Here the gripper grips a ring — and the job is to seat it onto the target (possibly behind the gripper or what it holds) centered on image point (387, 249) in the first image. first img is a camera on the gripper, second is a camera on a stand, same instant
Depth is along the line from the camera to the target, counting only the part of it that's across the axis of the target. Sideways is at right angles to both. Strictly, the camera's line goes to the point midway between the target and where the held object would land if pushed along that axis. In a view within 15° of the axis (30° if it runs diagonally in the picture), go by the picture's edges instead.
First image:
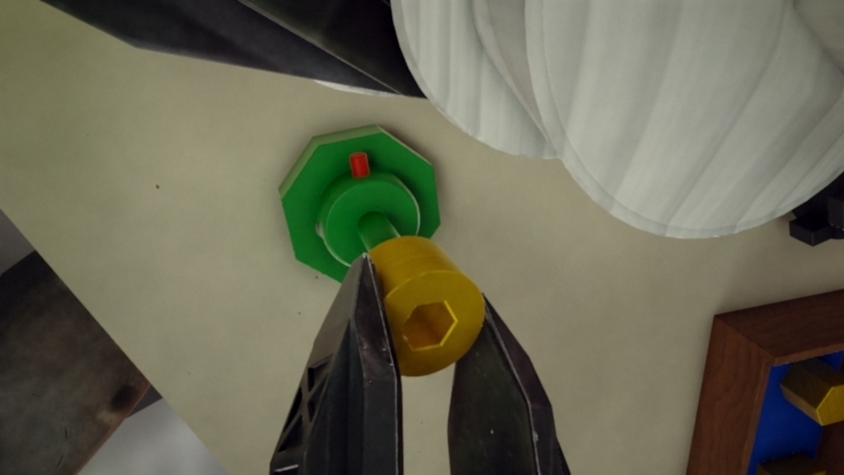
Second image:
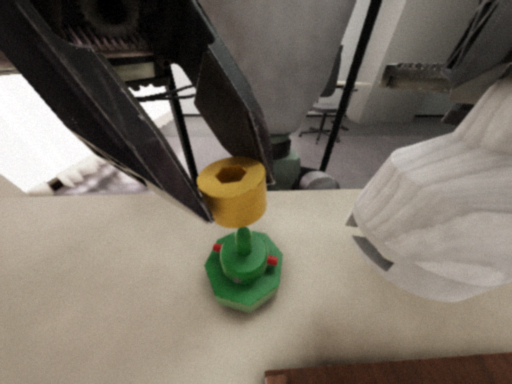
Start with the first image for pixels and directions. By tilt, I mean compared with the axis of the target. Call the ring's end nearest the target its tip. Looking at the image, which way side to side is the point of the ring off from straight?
Left
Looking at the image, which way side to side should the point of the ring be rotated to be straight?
Right
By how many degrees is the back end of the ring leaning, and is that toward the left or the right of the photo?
3°, toward the right.
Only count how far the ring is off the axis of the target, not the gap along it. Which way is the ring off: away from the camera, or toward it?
away
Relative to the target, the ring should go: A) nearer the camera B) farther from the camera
A
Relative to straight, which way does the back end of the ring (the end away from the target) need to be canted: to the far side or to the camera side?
Camera side
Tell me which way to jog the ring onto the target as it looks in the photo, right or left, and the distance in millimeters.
Right, 1.8 millimeters
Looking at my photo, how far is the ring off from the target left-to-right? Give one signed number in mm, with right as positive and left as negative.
-1.8 mm
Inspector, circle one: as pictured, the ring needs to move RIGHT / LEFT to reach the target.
Right
